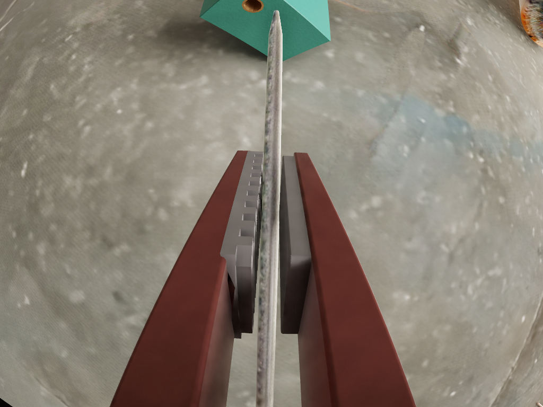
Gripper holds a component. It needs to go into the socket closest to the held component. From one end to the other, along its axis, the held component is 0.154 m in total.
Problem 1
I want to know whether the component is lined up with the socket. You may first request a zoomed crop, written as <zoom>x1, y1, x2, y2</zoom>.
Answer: <zoom>200, 0, 300, 100</zoom>
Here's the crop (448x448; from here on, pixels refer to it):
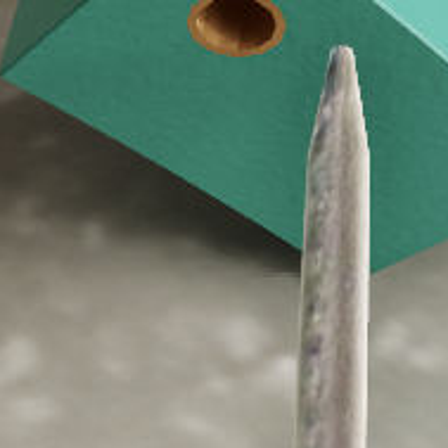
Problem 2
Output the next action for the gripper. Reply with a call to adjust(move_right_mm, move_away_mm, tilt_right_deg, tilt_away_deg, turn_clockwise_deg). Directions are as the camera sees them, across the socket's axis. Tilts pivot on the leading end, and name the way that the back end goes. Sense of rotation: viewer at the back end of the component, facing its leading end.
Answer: adjust(-9.9, 2.9, -1, 2, 0)
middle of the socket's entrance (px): [236, 24]
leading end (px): [342, 53]
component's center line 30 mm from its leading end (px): [334, 302]
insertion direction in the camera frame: [0.05, -0.99, 0.11]
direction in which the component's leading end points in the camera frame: [0.03, -0.99, 0.14]
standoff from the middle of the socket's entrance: 6.0 mm
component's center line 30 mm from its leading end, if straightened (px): [325, 309]
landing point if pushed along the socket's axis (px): [344, 11]
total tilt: 2°
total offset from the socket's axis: 10.3 mm
